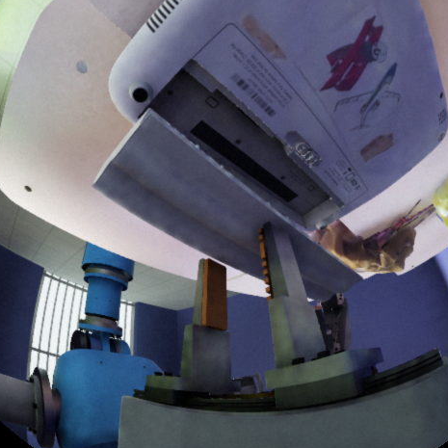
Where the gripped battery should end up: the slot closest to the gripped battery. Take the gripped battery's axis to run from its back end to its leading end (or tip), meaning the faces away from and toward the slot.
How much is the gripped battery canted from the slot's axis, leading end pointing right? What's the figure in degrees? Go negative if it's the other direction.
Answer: +0.1
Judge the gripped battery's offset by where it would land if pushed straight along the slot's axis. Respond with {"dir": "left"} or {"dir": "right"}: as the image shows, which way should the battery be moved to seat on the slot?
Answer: {"dir": "right"}
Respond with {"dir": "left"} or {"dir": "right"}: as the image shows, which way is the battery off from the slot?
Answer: {"dir": "left"}
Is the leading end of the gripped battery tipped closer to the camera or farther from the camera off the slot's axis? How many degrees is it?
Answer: 7.7 degrees farther
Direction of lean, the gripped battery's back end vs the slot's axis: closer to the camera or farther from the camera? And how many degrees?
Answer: 7.7 degrees closer
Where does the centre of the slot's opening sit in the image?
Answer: x=271, y=173
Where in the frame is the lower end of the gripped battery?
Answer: x=265, y=236
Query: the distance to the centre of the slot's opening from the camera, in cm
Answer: 18.6 cm
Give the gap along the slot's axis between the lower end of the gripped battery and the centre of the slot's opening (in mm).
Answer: 51.2
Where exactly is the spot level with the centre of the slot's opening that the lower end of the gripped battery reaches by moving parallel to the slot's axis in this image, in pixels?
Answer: x=252, y=177
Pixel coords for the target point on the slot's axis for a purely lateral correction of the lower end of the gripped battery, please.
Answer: x=287, y=231
